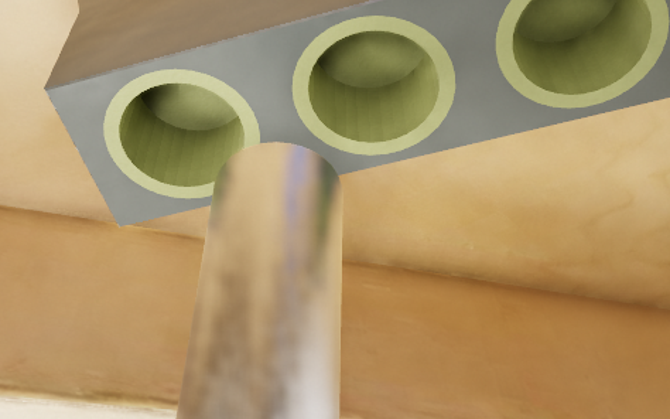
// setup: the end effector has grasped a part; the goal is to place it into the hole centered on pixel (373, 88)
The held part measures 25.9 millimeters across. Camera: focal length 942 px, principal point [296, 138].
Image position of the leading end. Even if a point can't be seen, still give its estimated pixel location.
[279, 185]

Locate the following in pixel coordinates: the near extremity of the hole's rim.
[374, 30]

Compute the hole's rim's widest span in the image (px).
132 px

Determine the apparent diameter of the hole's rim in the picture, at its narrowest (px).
111 px

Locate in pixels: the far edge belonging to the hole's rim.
[372, 142]

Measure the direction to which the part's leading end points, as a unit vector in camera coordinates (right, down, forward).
[0.05, -0.66, 0.75]

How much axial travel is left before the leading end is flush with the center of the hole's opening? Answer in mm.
30.7 mm

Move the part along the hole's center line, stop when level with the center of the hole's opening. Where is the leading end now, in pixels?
[284, 104]

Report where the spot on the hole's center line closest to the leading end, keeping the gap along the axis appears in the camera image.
[380, 169]

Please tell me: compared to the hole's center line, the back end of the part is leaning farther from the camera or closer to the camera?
Farther

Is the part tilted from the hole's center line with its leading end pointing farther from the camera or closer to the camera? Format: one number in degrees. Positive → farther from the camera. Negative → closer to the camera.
-6

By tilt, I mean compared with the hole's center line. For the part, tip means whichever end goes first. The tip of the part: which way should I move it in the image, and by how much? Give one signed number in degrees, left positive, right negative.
2°

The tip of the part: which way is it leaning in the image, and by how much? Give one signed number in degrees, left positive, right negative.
-2°

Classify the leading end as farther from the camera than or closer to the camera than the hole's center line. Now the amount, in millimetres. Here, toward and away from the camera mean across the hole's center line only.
Farther, 3.8 mm
